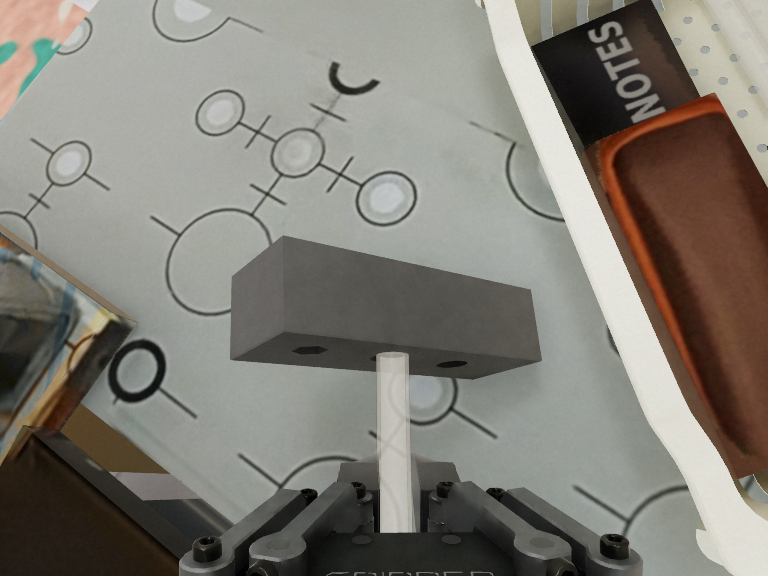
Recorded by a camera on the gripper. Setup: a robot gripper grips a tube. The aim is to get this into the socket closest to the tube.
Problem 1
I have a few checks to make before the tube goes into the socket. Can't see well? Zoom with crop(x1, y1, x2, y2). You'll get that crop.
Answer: crop(330, 290, 490, 450)
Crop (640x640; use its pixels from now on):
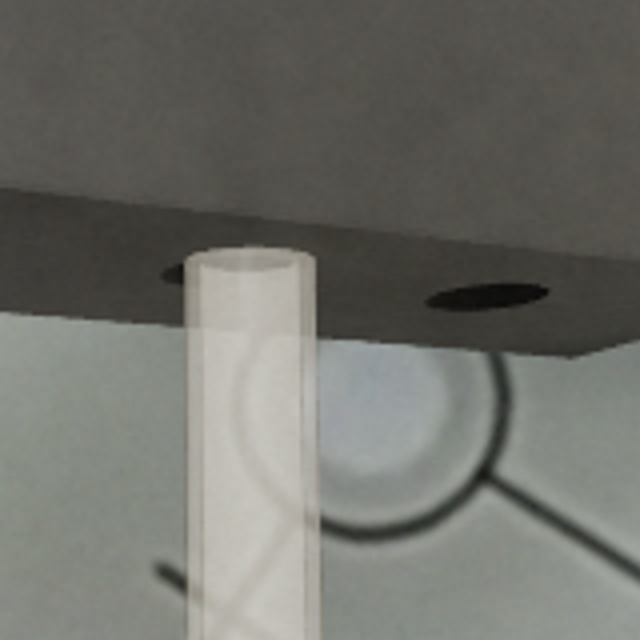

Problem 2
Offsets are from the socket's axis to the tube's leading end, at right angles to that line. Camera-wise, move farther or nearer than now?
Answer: Farther

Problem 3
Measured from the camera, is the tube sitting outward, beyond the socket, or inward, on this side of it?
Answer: Inward

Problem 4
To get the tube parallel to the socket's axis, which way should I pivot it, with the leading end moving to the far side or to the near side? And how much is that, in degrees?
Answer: 1° to the far side

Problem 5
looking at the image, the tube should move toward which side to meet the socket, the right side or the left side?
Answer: the left side

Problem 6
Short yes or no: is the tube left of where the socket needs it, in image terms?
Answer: No

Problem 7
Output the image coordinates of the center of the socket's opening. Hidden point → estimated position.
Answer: (227, 272)

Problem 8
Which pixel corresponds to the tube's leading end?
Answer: (249, 261)

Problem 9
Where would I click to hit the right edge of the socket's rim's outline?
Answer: (295, 267)

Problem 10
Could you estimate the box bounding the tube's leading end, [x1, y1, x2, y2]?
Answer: [184, 247, 314, 274]

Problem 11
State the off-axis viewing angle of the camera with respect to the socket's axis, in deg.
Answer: 77

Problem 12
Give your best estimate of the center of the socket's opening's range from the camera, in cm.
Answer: 24.4 cm

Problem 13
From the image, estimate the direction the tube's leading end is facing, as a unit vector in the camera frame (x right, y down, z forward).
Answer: [-0.01, -0.95, 0.32]

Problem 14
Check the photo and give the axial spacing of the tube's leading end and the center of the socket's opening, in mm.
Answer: 0.5

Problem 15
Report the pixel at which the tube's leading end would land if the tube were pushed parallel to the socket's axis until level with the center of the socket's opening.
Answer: (249, 256)
